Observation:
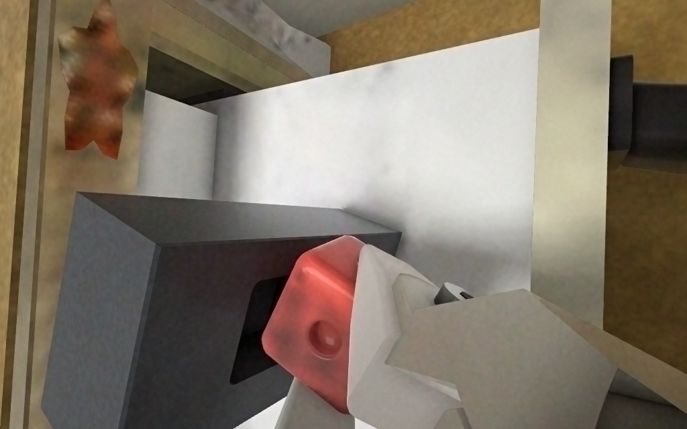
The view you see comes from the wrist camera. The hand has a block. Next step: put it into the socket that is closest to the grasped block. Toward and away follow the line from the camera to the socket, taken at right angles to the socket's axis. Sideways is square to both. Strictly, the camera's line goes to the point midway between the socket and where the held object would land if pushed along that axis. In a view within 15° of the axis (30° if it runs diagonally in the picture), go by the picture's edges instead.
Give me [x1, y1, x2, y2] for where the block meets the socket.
[120, 49, 500, 429]
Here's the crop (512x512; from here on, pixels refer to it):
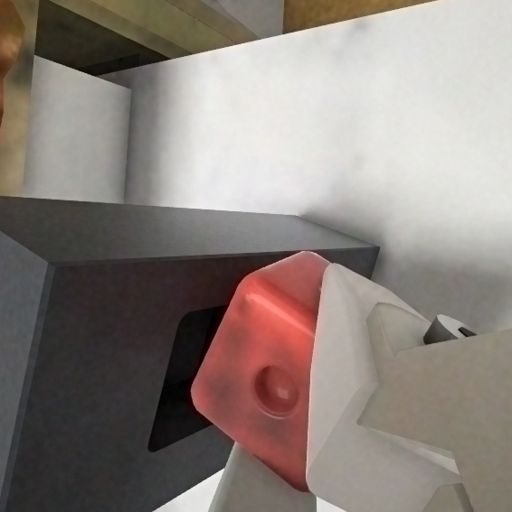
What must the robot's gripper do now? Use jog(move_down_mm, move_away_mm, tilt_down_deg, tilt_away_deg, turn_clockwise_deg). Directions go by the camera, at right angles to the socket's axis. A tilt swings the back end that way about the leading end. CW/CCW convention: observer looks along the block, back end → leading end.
jog(13.9, 10.0, -5, -16, 3)
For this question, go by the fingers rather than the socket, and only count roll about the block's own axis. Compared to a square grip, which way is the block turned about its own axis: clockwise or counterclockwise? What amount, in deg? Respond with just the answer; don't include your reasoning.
6.6° counterclockwise
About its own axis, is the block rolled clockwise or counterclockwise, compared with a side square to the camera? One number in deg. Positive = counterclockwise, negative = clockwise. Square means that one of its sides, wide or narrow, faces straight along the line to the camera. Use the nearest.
+30.5
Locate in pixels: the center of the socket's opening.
(217, 368)
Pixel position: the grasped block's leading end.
(248, 316)
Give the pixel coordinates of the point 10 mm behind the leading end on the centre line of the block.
(284, 340)
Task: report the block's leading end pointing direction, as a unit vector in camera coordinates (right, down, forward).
[-0.82, -0.50, 0.29]
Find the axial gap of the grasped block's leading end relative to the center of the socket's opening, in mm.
6.4
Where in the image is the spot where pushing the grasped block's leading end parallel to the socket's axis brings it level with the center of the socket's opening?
(228, 305)
